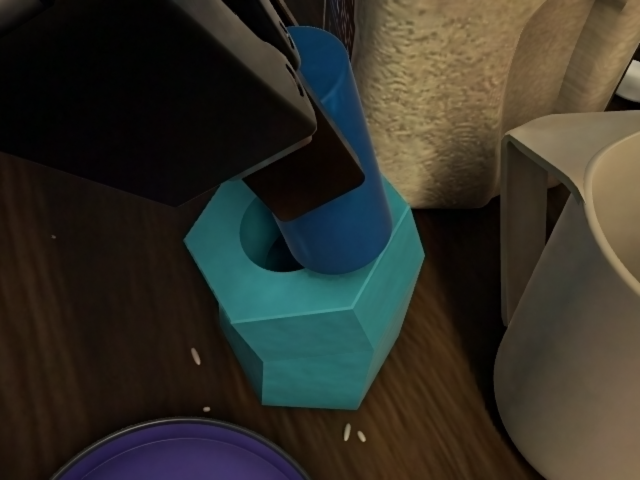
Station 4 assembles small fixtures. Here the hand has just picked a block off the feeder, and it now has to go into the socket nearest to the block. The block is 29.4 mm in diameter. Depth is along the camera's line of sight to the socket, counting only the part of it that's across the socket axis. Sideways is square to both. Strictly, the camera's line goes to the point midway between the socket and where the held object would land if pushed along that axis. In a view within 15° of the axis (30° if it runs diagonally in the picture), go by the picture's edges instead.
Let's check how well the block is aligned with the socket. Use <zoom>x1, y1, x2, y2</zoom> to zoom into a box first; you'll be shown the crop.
<zoom>160, 20, 530, 390</zoom>
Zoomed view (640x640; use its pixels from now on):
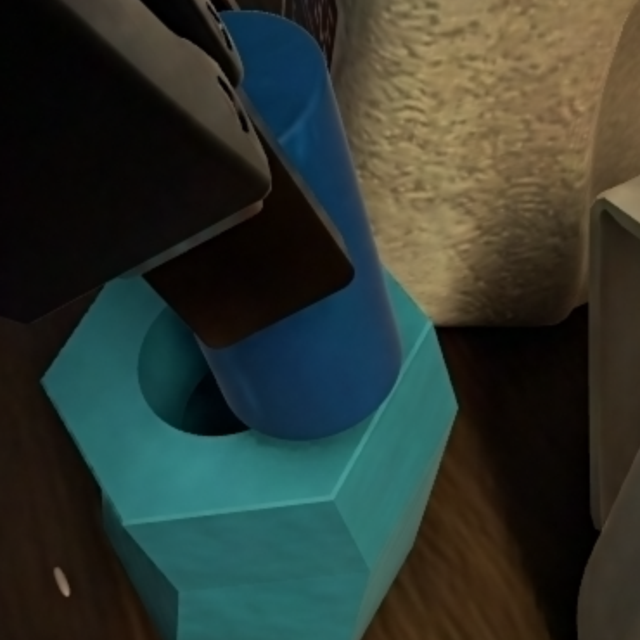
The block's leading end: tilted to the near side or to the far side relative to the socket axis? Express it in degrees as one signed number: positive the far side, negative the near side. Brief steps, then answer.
Leading end at (311, 364)
10 mm back along its center line: (297, 327)
If it were straight, that would be at (296, 330)
The difference has a component of 2.5 px to the far side
At about 5.28 px/mm, that's 2.5 / 5.28 = 0.5 mm
Its rear end leans asin(0.5 / 10) = 3° that way, so its leading end points to the near side
Final answer: -3
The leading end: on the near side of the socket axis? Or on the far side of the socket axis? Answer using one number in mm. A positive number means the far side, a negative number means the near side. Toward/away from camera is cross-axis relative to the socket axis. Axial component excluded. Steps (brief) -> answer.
Leading end at (311, 364), socket at (228, 351)
Gap along the axis ≈ 3.6 mm
Pushed straight in, it lands at (317, 376)
Its miss has a component of 62.7 px to the near side
Scale that way ≈ 4.97 px/mm
Offset = 62.7 / 4.97 = 12.6 mm
Final answer: -12.6
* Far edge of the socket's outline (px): (196, 284)
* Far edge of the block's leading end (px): (278, 302)
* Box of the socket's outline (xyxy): [137, 272, 322, 435]
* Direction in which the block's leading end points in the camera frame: [0.24, 0.57, 0.79]
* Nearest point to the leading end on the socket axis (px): (222, 339)
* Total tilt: 4°
